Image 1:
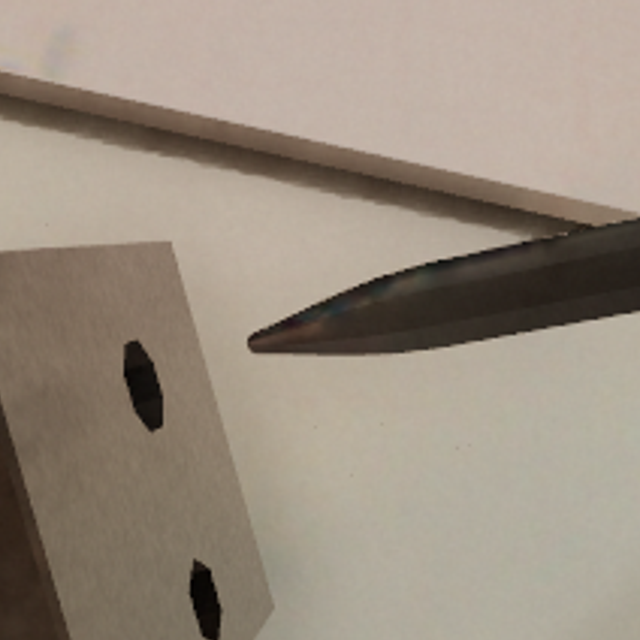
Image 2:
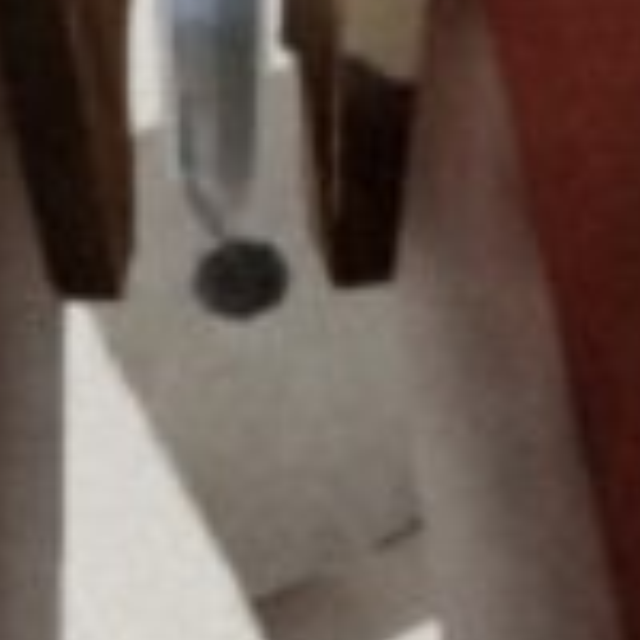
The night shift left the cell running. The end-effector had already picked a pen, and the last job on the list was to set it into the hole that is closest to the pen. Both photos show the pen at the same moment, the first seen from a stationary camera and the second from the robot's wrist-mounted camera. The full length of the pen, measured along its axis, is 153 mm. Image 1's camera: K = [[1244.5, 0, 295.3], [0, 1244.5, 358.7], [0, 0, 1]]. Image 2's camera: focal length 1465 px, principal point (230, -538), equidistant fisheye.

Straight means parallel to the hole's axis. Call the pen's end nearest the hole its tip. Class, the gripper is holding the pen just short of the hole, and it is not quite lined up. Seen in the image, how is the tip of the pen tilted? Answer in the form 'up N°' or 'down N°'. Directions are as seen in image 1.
up 2.8°

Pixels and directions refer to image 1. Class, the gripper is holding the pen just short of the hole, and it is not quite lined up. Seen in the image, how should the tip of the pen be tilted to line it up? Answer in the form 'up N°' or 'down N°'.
down 2.8°

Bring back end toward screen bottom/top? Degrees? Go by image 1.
Toward screen top, 2.8°

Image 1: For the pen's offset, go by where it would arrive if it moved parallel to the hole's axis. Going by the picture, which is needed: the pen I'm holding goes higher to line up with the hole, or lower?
lower

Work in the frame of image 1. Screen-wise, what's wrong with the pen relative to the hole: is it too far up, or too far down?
It's too far up on the screen.

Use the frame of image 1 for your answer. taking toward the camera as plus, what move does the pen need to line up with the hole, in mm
-3 mm

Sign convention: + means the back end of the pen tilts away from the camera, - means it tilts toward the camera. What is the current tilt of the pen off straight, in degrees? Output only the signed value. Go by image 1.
-10.4

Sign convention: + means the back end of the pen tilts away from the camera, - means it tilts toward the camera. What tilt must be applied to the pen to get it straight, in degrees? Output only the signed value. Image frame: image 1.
+10.4

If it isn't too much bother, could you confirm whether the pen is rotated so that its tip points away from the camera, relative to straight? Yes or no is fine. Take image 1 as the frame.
Yes
